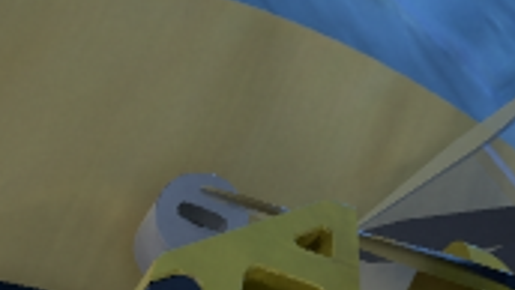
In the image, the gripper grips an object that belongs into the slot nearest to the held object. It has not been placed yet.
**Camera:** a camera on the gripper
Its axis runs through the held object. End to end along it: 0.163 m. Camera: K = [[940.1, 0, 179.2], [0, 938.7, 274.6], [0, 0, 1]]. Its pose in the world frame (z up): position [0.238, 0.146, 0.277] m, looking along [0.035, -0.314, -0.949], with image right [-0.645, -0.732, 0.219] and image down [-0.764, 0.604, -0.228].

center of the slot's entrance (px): [202, 217]
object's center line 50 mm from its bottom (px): [262, 210]
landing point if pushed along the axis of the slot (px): [197, 215]

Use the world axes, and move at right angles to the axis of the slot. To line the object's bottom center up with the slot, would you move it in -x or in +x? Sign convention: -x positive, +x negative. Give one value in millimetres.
+1

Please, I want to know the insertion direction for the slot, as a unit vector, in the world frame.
[0.00, 0.00, -1.00]

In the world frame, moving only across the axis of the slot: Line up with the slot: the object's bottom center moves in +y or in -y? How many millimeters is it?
-y, 1 mm

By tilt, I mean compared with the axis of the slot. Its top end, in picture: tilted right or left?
left

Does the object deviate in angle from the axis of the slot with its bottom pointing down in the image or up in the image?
up

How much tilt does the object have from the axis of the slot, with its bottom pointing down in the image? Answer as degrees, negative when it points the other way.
-22
